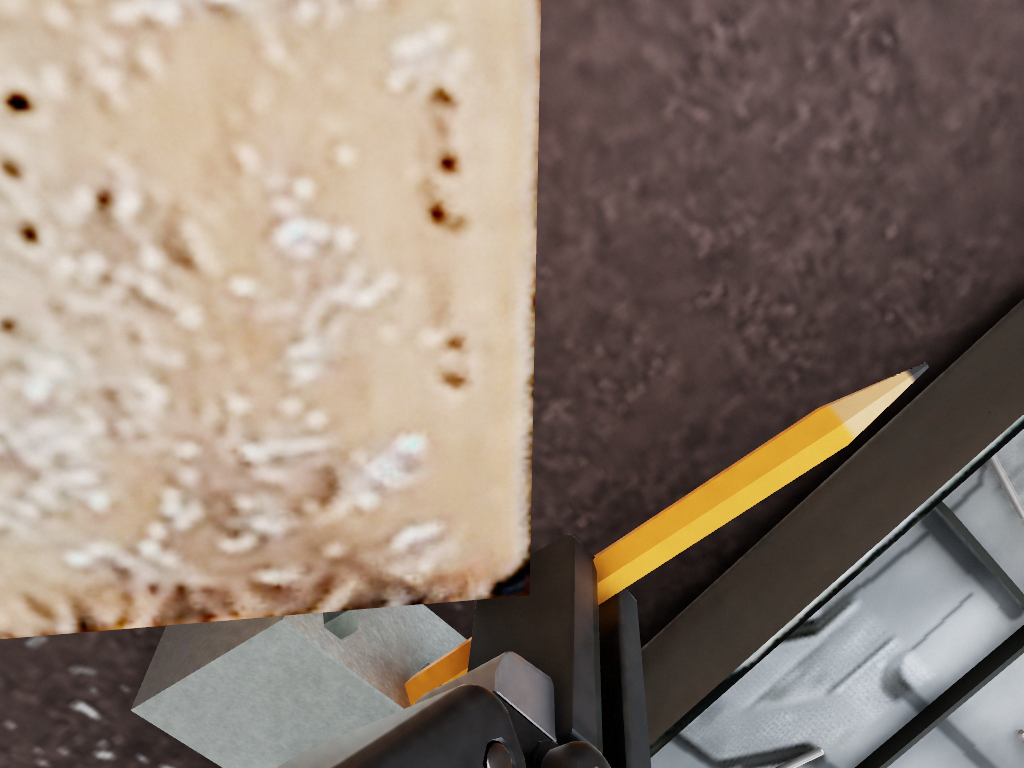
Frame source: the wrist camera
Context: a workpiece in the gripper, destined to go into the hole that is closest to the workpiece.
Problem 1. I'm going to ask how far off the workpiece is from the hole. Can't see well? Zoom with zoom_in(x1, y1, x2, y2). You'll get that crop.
zoom_in(350, 610, 490, 750)
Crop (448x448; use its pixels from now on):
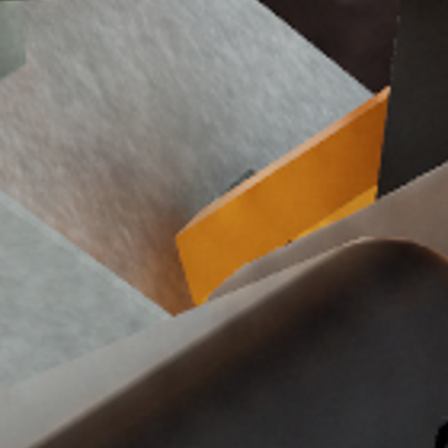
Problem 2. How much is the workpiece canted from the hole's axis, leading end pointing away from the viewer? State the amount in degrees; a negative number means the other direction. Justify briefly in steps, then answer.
If it were straight, the workpiece would be seen about 47° from end-on
It's seen about 59° from end-on
Its back end leans 59 - 47 = 12° away from the viewer, so its leading end points toward the viewer
So: -12
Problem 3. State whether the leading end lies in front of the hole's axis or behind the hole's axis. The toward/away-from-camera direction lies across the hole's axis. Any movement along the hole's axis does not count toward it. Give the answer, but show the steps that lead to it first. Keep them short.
Leading end at (220, 274), hole at (262, 243)
Gap along the axis ≈ 2.2 mm
Pushed straight in, it lands at (194, 286)
Its miss has a component of 79.1 px toward the viewer
Scale that way ≈ 11.86 px/mm
Offset = 79.1 / 11.86 = 6.7 mm
So: in front
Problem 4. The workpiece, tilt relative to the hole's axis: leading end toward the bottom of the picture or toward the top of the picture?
down
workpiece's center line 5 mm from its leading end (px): (286, 231)
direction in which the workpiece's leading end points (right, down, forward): [-0.78, 0.58, 0.23]
